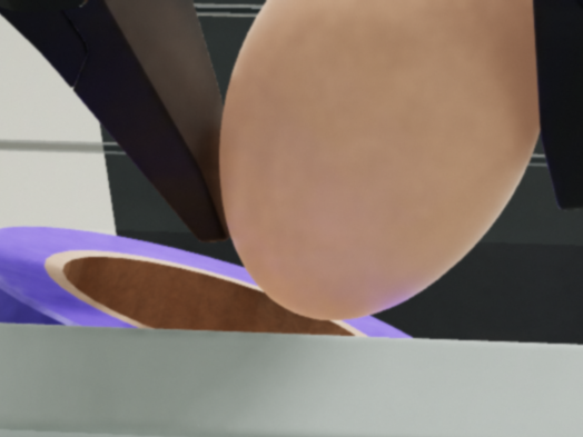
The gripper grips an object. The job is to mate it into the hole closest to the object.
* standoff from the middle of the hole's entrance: 0.004 m
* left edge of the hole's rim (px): (63, 265)
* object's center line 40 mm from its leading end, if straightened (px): (376, 39)
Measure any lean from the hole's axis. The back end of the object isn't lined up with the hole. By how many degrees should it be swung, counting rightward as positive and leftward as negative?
-7°
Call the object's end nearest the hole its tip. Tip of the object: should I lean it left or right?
Right.
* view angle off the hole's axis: 78°
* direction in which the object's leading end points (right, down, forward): [-0.39, 0.86, 0.33]
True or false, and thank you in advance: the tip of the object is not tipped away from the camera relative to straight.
False
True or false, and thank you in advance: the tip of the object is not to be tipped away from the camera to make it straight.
True
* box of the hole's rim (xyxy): [63, 257, 374, 371]
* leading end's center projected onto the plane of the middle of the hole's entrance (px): (287, 331)
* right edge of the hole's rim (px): (375, 359)
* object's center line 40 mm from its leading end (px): (406, 59)
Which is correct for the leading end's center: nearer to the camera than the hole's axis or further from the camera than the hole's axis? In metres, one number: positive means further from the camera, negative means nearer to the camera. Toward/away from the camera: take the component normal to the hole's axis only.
+0.001
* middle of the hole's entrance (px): (219, 312)
